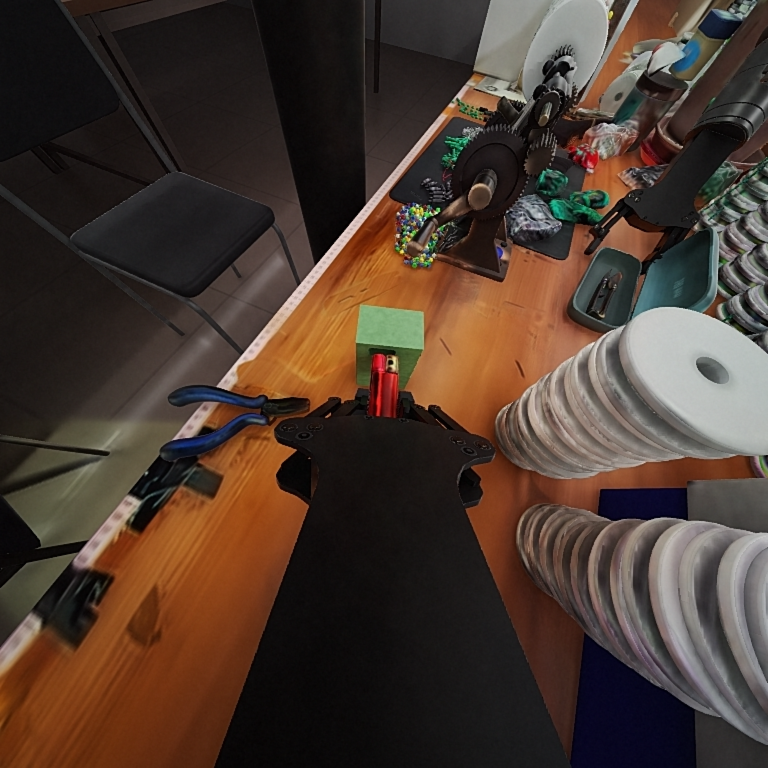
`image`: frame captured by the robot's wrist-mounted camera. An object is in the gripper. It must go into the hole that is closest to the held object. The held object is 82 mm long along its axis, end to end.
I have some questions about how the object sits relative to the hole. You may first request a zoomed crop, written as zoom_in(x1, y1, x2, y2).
zoom_in(340, 330, 440, 430)
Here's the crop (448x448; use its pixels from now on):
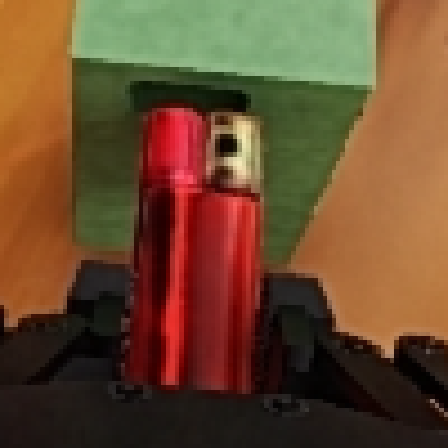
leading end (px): (205, 119)
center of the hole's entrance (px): (187, 101)
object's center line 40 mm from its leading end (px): (189, 334)
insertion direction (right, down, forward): [0.05, -0.91, 0.40]
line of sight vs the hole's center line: 59 degrees
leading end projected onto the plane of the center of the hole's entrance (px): (206, 108)
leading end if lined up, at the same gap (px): (186, 112)
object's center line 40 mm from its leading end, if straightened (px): (192, 334)
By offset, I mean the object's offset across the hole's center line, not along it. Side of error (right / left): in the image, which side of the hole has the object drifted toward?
Right
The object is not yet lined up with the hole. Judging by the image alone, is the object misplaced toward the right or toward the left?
Toward the right
